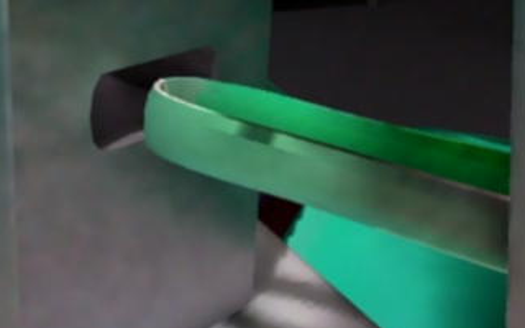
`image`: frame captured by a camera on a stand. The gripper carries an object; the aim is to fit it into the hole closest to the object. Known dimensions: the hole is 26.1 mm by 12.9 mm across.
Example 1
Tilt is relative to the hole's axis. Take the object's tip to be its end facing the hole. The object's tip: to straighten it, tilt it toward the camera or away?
Away, by 13°.

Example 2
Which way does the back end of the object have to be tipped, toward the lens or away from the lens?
Toward the lens

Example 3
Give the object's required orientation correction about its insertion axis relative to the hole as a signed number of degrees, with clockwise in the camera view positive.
-8°

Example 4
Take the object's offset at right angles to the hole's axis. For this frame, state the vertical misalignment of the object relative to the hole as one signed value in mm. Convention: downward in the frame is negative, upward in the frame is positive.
-2 mm

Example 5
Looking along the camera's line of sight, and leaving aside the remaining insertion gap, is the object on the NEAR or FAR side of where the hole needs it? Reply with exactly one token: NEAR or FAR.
NEAR

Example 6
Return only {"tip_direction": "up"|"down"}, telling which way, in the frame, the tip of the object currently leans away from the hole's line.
{"tip_direction": "down"}

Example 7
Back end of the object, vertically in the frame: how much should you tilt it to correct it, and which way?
6°, down
